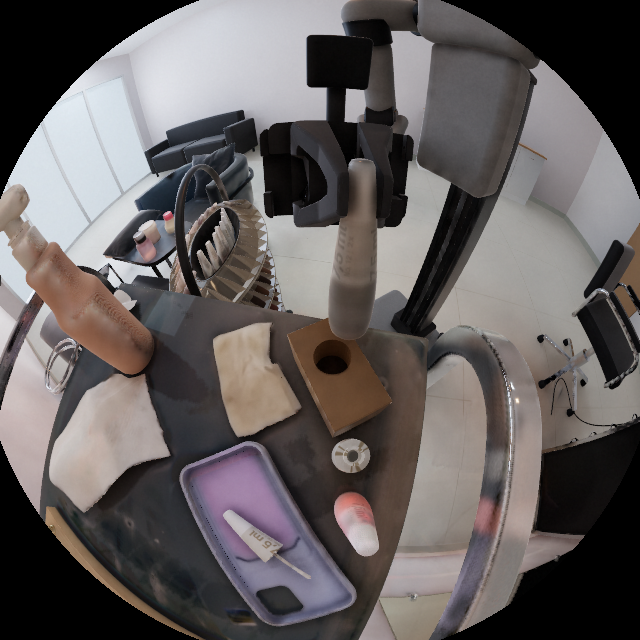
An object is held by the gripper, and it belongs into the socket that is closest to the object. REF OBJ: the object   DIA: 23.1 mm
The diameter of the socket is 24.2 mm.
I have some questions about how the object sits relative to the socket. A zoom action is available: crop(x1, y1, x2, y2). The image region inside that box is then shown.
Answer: crop(250, 140, 500, 390)
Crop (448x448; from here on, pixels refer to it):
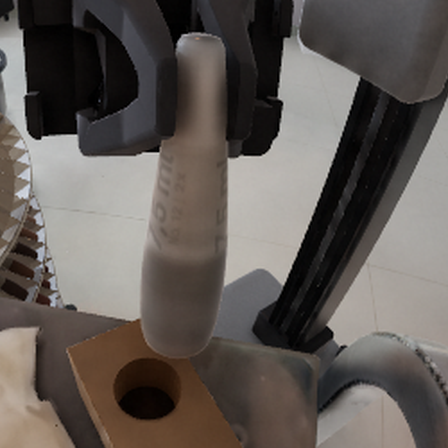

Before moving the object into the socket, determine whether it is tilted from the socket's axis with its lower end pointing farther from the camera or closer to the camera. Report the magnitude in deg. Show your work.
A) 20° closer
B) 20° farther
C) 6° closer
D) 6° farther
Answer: If it were straight, the object would be seen about 32° from end-on
It's seen about 38° from end-on
Its upper end leans 38 - 32 = 6° farther from the camera, so its lower end points closer to the camera
Answer: C

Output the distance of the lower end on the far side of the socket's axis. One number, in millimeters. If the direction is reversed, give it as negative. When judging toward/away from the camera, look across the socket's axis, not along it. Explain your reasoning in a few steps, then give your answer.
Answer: Lower end at [176, 334], socket at [147, 387]
Gap along the axis ≈ 22.7 mm
Pushed straight in, it lands at [171, 366]
Its miss has a component of 23.3 px farther from the camera
Scale that way ≈ 2.53 px/mm
Offset = 23.3 / 2.53 = 9.2 mm
Answer: 9.2

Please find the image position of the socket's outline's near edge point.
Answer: [143, 420]

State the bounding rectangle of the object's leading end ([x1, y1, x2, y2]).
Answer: [143, 309, 209, 361]

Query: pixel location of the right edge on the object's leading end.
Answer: [209, 337]

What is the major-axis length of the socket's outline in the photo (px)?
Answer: 69

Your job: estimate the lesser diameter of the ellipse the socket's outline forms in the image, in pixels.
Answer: 62

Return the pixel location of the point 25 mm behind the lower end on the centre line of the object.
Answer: [183, 276]

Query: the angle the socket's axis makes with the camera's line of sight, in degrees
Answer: 24
